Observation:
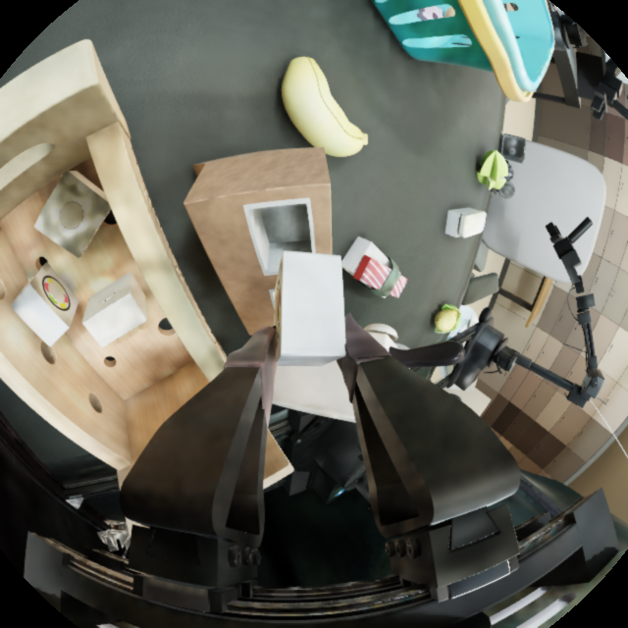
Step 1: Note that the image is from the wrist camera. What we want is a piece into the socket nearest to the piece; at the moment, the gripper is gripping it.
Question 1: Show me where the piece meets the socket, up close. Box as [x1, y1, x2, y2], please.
[160, 170, 400, 410]
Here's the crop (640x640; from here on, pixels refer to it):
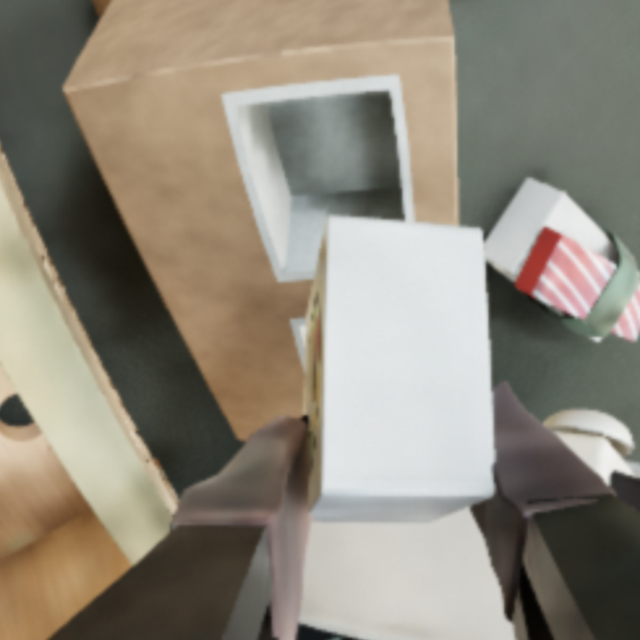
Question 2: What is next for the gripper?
Tilt the piece's back end 16° closer to the camera, pivoting on its leading end. Twist it 15° counterclockwise, as seen from its back end. Move the piece 9.1 mm left. Then slide it straight in.
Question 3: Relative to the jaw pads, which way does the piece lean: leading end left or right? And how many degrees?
2° right
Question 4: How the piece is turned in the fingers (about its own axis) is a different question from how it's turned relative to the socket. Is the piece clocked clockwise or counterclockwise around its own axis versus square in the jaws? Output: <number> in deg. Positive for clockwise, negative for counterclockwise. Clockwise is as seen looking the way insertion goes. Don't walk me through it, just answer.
10
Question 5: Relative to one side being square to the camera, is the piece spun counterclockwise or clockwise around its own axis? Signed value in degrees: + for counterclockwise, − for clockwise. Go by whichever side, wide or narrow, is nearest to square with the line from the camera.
-10
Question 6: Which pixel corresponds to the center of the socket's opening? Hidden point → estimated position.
[329, 191]
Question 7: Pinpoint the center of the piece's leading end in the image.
[382, 273]
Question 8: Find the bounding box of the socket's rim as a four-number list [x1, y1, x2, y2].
[232, 89, 409, 272]
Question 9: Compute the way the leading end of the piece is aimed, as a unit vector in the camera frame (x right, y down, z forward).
[-0.02, -0.96, 0.28]
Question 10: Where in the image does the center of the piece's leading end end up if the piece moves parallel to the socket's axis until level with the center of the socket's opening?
[381, 191]
